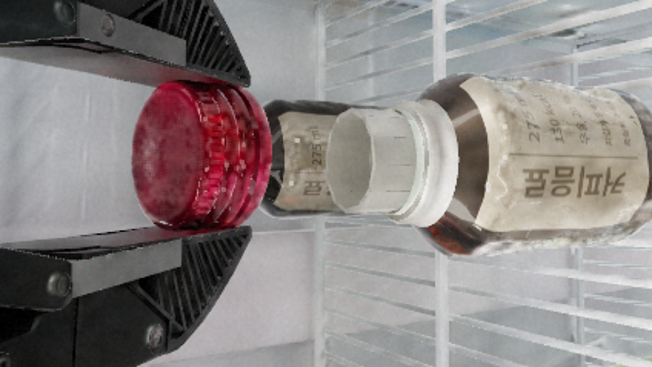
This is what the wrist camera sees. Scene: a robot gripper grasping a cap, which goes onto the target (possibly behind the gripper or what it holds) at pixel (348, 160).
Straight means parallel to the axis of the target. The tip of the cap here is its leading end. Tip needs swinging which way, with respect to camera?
Toward the camera.
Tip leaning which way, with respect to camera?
Away from the camera.
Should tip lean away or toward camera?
toward
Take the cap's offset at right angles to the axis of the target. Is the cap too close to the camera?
Yes.
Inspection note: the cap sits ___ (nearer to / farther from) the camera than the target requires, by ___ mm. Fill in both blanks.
Nearer to, 10 mm
